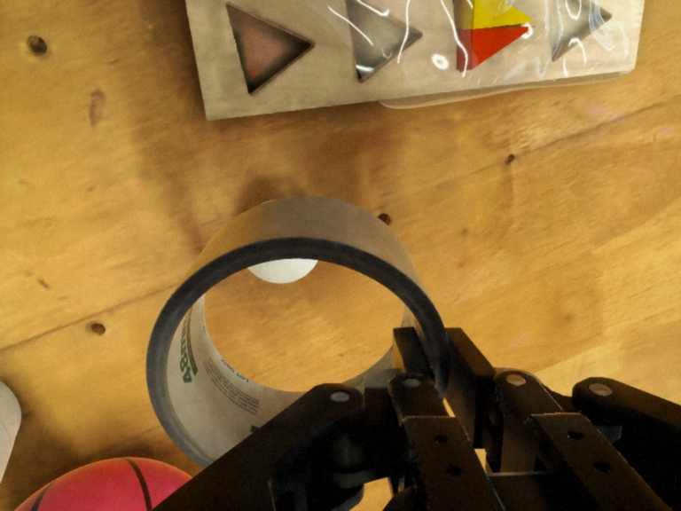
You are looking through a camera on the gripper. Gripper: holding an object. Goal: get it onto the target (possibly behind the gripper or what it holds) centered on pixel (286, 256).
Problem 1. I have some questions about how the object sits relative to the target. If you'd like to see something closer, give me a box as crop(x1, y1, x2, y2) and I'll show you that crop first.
crop(110, 120, 440, 450)
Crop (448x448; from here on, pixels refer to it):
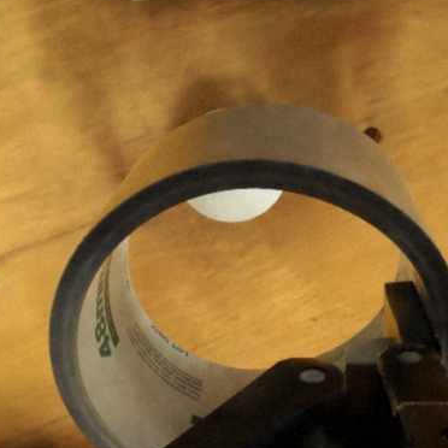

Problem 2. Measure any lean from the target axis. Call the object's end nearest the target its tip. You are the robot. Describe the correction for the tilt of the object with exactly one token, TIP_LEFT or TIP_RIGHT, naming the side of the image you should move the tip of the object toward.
TIP_LEFT

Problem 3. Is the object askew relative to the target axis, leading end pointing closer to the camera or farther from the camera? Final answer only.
farther

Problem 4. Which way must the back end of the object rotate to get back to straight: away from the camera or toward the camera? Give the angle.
Away from the camera, 6°

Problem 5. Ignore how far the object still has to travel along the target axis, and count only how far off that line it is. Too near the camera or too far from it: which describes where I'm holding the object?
Too far from it.

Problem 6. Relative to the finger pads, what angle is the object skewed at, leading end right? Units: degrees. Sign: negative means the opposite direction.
0

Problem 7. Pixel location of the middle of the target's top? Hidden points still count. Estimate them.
x=239, y=185

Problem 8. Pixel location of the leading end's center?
x=262, y=254

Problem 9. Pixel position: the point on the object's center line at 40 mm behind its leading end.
x=254, y=329

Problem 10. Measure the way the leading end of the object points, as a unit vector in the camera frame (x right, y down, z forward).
[-0.02, -0.34, 0.94]

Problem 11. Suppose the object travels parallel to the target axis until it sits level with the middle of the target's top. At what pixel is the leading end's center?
x=246, y=209

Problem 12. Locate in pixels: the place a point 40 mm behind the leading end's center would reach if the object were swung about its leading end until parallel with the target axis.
x=290, y=333
